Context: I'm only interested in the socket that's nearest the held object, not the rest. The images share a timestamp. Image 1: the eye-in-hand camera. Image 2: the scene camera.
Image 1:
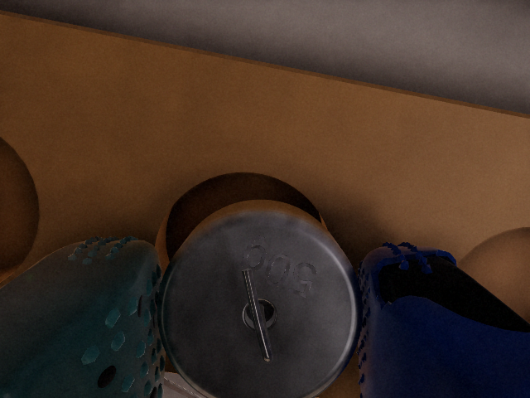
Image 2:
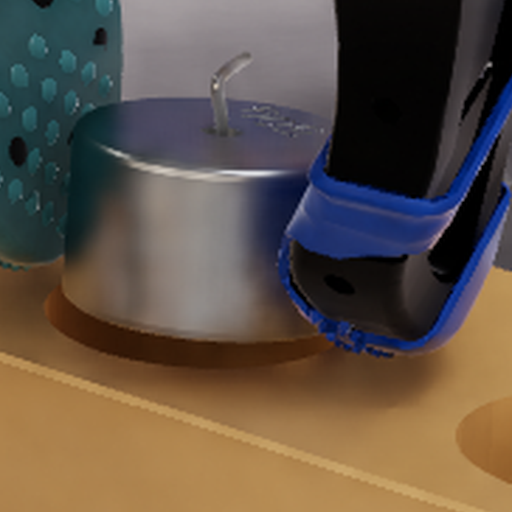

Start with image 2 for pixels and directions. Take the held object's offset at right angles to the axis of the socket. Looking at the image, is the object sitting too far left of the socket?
No
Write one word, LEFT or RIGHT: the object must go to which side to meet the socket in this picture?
LEFT
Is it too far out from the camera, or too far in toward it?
Too far in toward the camera, 4 mm.
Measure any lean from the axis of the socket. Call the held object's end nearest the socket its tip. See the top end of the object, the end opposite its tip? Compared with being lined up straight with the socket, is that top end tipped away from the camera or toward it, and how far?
Away from the camera, 5 degrees.
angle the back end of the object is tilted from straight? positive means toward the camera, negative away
-5°
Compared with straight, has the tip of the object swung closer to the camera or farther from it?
closer
